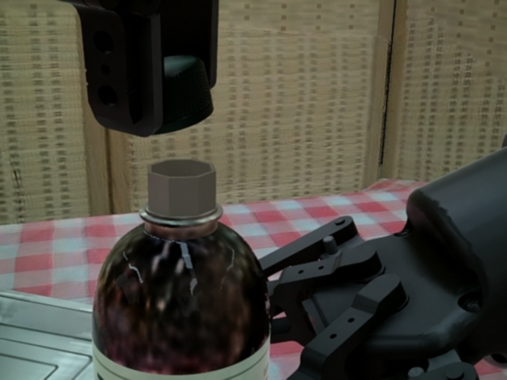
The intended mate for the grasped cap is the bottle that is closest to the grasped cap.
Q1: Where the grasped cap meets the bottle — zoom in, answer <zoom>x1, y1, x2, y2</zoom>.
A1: <zoom>90, 50, 260, 220</zoom>
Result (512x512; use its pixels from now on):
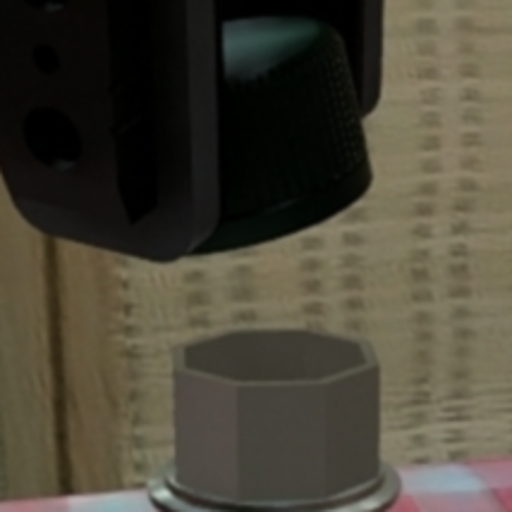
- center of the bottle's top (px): (273, 354)
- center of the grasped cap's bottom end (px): (241, 205)
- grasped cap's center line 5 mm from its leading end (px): (230, 163)
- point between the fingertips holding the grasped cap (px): (205, 113)
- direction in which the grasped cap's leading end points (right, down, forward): [0.19, 0.89, 0.42]
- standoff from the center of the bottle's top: 16.8 mm
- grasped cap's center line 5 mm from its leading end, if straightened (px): (241, 160)
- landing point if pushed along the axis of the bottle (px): (244, 352)
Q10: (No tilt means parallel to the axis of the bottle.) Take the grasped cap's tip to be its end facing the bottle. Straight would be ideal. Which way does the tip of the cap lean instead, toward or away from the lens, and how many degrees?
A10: Away from the lens, 6°
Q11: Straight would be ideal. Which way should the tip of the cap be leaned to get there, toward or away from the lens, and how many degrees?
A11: Toward the lens, 6°
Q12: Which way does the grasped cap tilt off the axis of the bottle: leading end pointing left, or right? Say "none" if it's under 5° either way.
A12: right
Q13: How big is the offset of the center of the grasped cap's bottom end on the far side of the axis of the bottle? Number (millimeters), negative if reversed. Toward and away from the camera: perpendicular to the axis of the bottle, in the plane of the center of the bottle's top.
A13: 1.3
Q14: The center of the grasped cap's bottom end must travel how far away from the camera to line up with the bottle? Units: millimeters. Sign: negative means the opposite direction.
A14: -1.3
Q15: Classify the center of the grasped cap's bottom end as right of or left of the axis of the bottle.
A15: left
